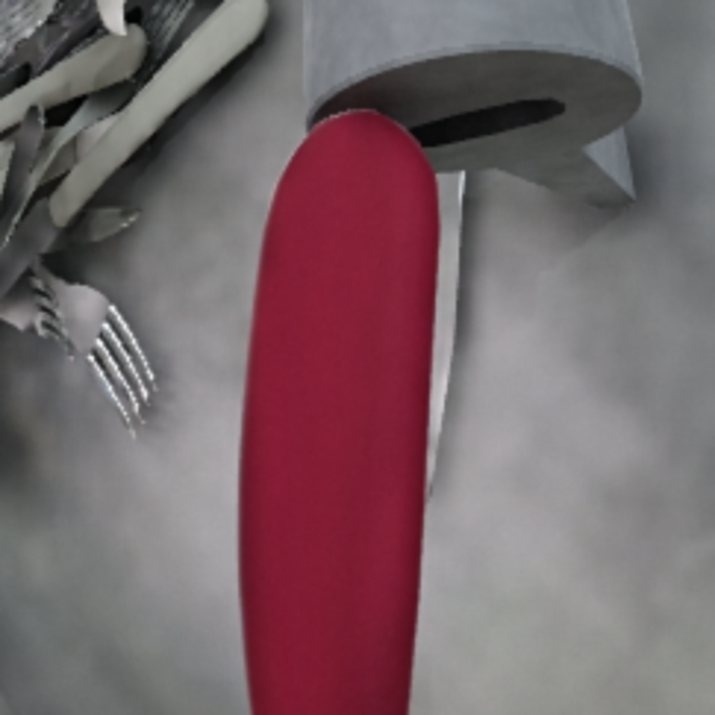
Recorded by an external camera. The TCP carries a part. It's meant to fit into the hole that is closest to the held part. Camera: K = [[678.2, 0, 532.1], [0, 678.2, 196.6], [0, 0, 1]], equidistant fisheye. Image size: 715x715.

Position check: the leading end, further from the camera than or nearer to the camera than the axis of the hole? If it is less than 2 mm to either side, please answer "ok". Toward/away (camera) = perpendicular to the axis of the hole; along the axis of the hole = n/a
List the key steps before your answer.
Leading end at (361, 115), hole at (476, 124)
Gap along the axis ≈ 0.9 mm
Pushed straight in, it lands at (361, 107)
Its miss has a component of 27.8 px nearer to the camera
Scale that way ≈ 3.16 px/mm
Offset = 27.8 / 3.16 = 8.8 mm
=> Nearer
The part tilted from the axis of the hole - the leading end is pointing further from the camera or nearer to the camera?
Further
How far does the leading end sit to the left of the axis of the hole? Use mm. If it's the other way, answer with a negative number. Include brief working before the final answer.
Leading end at (361, 115), hole at (476, 124)
Gap along the axis ≈ 0.9 mm
Pushed straight in, it lands at (361, 107)
Its miss has a component of 113.3 px to the left
Scale that way ≈ 8.83 px/mm
Offset = 113.3 / 8.83 = 12.8 mm
=> 12.8
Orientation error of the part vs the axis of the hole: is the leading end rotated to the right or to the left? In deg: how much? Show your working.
Leading end at (361, 115)
50 mm back along its center line: (322, 611)
If it were straight, that would be at (415, 595)
The difference has a component of 85.0 px to the left
At about 10.23 px/mm, that's 85.0 / 10.23 = 8.3 mm
Its rear end leans asin(8.3 / 50) = 10° that way, so its leading end points to the right
=> Right, 10°
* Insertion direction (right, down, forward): [-0.13, -0.97, 0.23]
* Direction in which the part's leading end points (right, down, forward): [0.02, -0.93, 0.36]
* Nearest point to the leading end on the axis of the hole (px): (477, 131)
